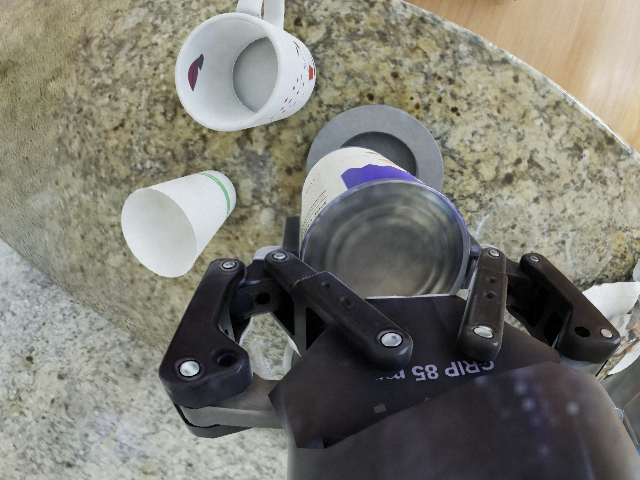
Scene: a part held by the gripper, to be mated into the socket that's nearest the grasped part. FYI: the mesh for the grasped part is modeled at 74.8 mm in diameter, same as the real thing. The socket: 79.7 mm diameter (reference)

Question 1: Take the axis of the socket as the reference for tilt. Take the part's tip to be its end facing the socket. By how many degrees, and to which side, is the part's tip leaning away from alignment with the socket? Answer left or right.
13 degrees, left

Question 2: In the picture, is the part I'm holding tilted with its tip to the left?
Yes

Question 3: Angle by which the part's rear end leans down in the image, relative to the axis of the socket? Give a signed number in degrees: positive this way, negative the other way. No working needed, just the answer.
-3

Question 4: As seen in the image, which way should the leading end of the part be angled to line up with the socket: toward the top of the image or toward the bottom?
top

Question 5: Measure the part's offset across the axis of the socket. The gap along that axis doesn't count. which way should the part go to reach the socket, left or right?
right

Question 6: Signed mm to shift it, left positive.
-14.1 mm

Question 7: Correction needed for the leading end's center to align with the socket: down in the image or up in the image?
Up

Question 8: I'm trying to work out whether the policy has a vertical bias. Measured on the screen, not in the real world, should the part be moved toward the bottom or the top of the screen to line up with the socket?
Top

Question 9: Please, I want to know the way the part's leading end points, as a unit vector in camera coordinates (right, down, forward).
[-0.04, -0.39, 0.92]

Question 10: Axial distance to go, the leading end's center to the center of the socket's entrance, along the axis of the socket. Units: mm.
Unclear when looking along the axis: roughly 44 to 74 mm. A side view would help.

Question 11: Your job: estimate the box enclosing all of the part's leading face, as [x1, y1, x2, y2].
[301, 146, 401, 244]

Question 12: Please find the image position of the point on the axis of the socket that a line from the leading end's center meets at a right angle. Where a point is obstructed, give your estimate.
(372, 195)

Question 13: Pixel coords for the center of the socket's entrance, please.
(374, 175)

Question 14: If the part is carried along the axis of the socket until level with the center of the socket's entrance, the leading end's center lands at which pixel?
(359, 176)

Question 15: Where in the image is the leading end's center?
(352, 197)

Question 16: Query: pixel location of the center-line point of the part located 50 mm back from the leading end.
(364, 219)

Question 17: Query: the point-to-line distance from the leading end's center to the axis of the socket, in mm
14.2 mm
